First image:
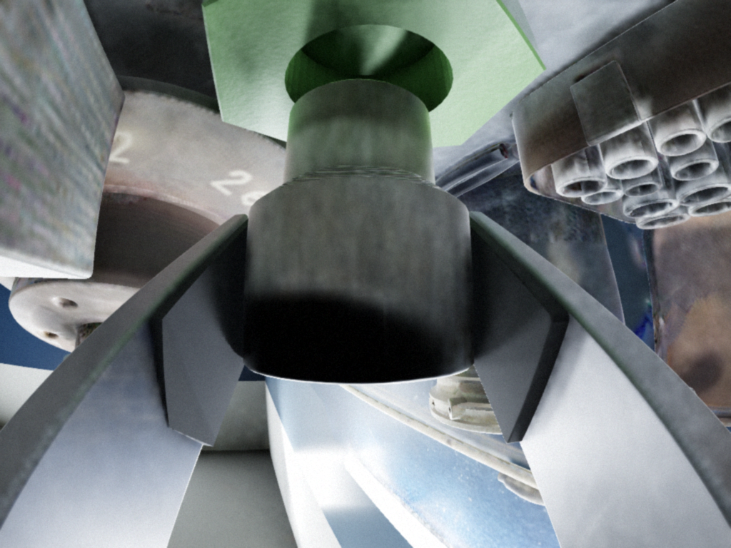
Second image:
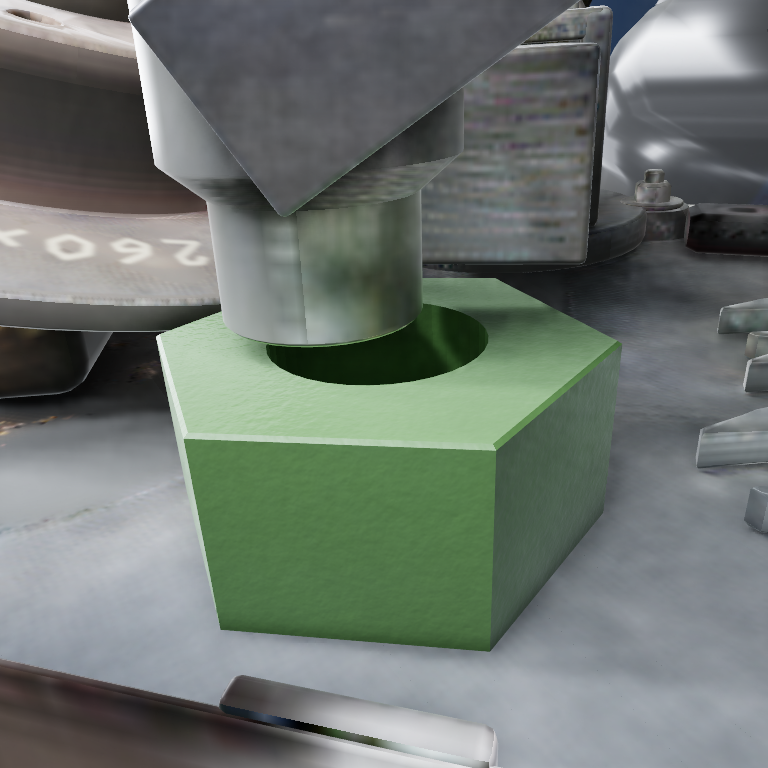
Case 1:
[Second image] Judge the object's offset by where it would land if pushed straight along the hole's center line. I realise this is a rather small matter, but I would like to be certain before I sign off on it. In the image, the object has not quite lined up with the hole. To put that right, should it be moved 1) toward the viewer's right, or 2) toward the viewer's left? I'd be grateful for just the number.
1

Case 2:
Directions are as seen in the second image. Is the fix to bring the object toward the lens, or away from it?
Toward the lens, 2.3 mm.
